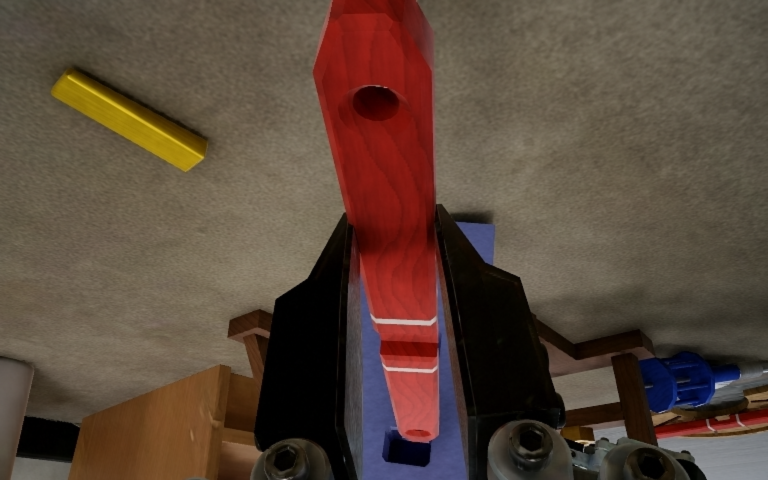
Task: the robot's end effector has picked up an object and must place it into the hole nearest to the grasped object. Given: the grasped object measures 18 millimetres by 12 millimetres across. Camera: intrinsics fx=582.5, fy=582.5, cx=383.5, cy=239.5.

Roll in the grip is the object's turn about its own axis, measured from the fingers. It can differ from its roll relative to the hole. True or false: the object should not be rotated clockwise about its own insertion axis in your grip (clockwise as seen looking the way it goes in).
True
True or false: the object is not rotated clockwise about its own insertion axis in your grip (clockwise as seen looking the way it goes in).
False
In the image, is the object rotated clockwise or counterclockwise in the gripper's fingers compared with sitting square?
clockwise
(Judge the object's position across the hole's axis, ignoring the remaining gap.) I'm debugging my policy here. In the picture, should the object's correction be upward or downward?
Downward
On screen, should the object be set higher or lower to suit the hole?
lower
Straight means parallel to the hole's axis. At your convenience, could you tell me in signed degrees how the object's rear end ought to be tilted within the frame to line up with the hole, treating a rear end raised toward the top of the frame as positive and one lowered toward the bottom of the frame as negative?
-2.7°
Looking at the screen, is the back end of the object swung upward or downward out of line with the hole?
upward
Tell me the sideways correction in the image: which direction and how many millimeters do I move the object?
Left, 6 mm
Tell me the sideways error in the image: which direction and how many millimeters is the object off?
Right, 6 mm
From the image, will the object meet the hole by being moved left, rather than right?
Yes
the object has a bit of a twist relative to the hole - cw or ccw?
ccw
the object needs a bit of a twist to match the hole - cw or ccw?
cw
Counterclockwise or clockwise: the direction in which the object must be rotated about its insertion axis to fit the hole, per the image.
clockwise
